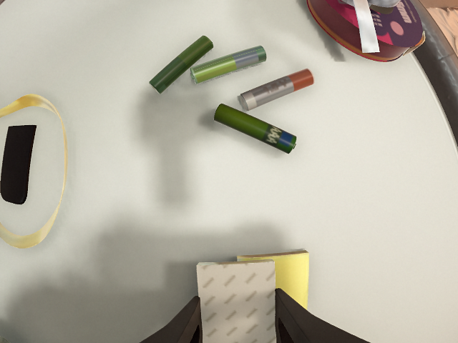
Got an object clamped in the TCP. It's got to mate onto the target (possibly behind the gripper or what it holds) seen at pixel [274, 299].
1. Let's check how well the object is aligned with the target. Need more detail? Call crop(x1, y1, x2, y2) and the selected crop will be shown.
crop(100, 103, 340, 343)
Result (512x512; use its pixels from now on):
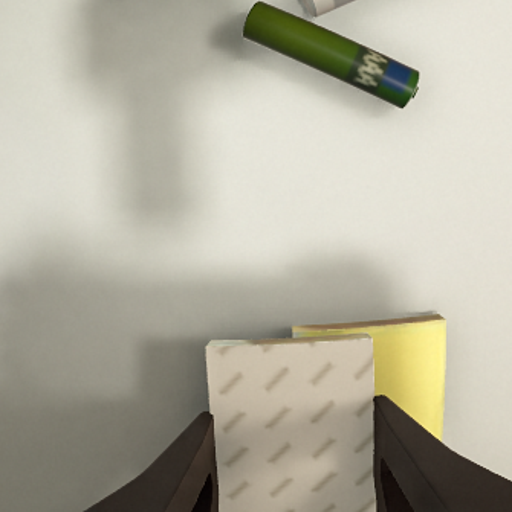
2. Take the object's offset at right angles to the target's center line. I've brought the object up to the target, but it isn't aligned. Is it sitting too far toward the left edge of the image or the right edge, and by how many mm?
The left edge, 19.1 mm
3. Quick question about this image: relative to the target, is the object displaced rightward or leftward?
It's displaced leftward.
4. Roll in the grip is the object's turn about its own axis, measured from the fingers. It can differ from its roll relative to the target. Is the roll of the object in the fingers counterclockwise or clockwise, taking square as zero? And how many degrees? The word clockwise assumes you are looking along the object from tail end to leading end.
0.9° counterclockwise
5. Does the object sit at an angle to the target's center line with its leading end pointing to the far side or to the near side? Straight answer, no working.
Far side
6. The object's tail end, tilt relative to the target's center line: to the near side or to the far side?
Near side
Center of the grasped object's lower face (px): (294, 437)
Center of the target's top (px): (371, 419)
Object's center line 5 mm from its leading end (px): (294, 444)
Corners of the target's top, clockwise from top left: (291, 334), (446, 321), (438, 486), (298, 500)
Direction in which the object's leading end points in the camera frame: [0.02, 0.21, 0.98]
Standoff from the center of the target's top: 7.7 mm
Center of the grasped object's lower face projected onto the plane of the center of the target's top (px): (293, 423)
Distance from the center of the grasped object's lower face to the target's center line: 19.4 mm
